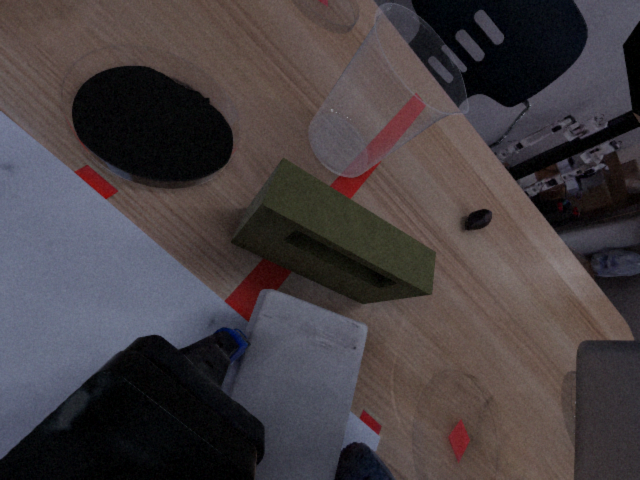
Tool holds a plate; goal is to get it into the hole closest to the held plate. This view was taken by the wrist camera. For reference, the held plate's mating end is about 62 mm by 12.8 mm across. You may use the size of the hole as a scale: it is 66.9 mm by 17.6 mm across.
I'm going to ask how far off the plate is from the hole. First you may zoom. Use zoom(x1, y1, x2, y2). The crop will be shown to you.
zoom(170, 120, 530, 480)
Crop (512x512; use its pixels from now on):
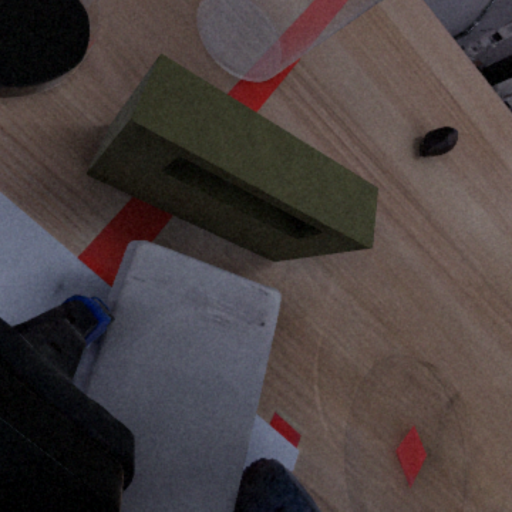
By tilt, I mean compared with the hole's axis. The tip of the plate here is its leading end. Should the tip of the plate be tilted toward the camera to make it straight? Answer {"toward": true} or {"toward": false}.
{"toward": false}
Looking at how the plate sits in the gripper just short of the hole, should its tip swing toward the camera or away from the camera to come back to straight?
Its tip should swing 6° away from the camera.
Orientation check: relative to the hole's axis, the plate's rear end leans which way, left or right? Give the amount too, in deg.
1 degree left
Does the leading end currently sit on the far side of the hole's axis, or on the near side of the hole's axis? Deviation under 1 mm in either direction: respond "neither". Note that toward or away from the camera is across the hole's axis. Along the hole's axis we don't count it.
Far side
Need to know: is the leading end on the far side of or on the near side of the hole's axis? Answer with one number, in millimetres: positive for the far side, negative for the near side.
7
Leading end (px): [210, 265]
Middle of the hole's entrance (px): [245, 202]
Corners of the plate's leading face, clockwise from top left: [131, 237], [141, 236], [284, 291], [266, 288]
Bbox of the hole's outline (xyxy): [160, 156, 325, 239]
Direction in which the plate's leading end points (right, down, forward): [0.29, -0.89, 0.35]
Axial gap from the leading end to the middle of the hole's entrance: 25 mm
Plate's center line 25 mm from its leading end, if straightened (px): [190, 334]
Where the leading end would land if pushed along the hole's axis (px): [227, 205]
